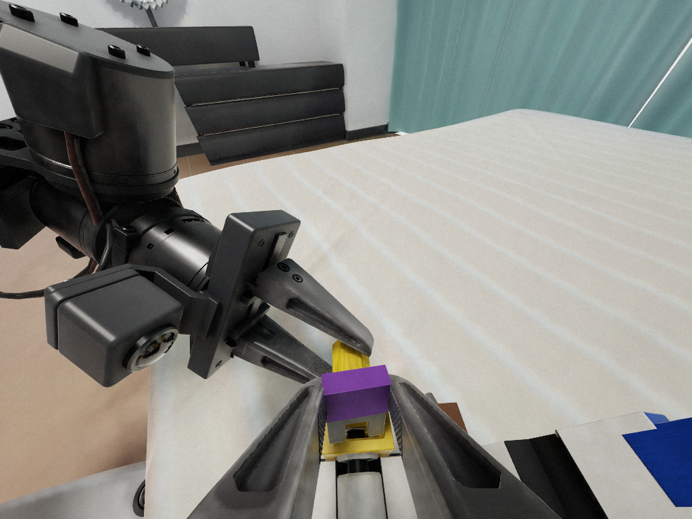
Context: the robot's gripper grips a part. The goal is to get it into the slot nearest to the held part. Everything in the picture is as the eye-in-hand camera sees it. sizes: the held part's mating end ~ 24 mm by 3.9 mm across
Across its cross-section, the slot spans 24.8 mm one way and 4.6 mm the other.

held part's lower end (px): [356, 437]
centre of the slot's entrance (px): [356, 431]
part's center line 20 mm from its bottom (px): [356, 413]
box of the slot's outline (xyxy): [329, 420, 385, 442]
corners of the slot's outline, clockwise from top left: [329, 424], [382, 420], [385, 438], [329, 442]
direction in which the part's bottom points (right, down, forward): [0.02, 0.87, 0.49]
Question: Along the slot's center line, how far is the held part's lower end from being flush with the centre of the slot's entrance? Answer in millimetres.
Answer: Hard to tell when looking along the axis: roughly 0 to 10 mm. A look from the side would settle it.
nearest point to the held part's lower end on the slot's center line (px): [356, 430]
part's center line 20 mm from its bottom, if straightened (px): [356, 427]
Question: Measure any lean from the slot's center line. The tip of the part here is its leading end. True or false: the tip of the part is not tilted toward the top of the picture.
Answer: True
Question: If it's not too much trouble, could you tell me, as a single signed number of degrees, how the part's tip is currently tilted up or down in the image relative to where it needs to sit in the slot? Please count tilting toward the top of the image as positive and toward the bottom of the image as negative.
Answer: -14°
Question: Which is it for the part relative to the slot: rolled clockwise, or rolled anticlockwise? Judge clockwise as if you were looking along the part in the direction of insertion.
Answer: anticlockwise
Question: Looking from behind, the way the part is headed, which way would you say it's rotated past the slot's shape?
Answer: Counterclockwise.
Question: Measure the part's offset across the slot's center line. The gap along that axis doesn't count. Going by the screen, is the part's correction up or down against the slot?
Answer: The correction is up on the screen.
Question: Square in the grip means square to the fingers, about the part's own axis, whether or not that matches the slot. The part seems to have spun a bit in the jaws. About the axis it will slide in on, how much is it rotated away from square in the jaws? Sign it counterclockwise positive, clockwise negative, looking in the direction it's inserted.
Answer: 8°
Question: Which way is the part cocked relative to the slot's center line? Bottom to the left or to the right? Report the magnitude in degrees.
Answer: 0°
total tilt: 14°
